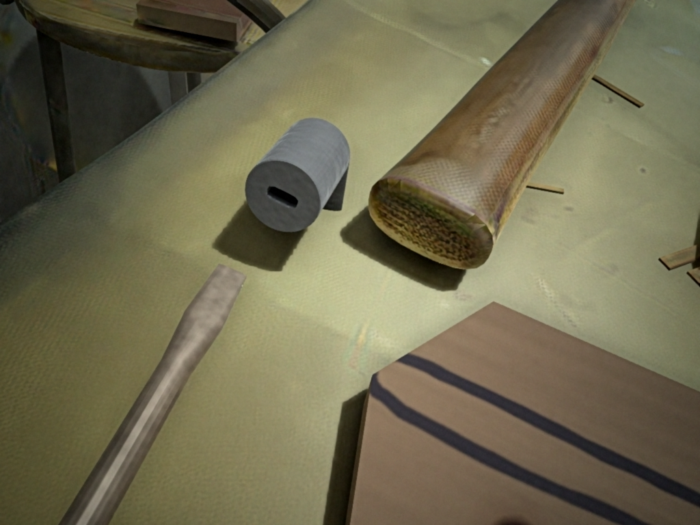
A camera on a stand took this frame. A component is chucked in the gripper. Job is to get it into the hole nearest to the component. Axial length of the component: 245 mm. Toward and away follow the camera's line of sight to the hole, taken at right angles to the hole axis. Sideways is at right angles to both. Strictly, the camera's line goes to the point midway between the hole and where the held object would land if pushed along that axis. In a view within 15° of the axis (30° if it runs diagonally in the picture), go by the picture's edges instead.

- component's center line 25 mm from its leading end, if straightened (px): [180, 341]
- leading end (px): [232, 271]
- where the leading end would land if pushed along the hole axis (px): [280, 206]
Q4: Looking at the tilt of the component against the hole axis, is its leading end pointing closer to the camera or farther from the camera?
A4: farther
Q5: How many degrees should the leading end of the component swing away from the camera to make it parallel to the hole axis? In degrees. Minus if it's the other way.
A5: -3
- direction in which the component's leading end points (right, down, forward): [0.17, -0.53, 0.83]
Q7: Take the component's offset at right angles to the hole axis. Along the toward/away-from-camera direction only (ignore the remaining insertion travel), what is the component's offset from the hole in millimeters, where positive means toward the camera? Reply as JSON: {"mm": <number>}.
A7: {"mm": -2.6}
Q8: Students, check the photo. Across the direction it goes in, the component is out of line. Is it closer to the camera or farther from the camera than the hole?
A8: Farther
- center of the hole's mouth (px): [282, 197]
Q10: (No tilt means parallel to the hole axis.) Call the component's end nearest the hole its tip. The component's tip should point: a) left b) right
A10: b
